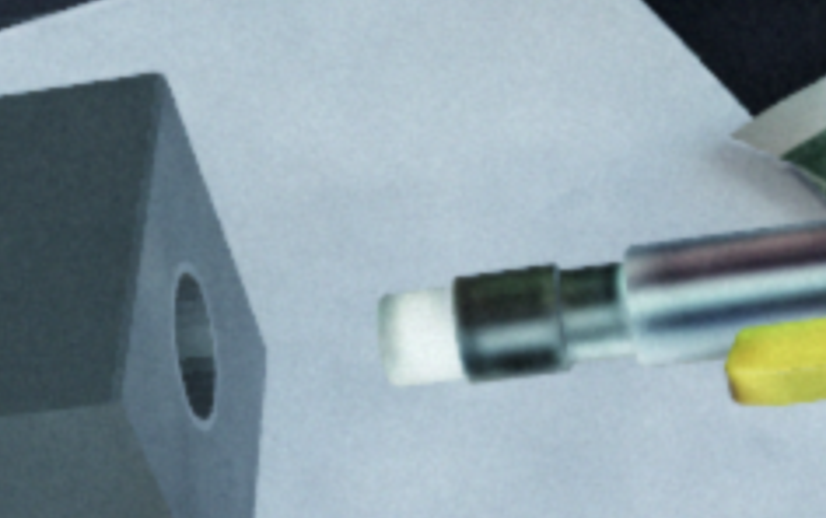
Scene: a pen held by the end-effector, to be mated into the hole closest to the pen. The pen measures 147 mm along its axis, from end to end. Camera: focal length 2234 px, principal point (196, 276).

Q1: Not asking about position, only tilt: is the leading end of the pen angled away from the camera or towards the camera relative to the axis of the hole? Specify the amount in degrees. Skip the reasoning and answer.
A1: 0°
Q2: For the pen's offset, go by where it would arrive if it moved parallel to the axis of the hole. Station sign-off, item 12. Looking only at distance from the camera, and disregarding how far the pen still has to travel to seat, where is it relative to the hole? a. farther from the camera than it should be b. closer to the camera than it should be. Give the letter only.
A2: a
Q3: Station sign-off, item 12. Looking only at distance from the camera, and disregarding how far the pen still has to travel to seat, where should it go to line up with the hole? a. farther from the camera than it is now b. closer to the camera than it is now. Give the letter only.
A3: b
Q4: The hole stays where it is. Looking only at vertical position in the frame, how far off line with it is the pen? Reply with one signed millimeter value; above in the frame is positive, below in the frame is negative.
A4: -1.2 mm
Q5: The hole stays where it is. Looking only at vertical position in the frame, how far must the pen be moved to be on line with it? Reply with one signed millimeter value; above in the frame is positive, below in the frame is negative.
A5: +1.2 mm
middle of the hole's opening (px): (195, 346)
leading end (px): (384, 341)
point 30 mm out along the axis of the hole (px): (645, 291)
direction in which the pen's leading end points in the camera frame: [-0.96, 0.13, 0.25]
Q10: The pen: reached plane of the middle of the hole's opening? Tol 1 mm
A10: no
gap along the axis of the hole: 12.6 mm
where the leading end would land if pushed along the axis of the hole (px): (203, 363)
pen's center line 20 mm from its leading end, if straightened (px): (688, 305)
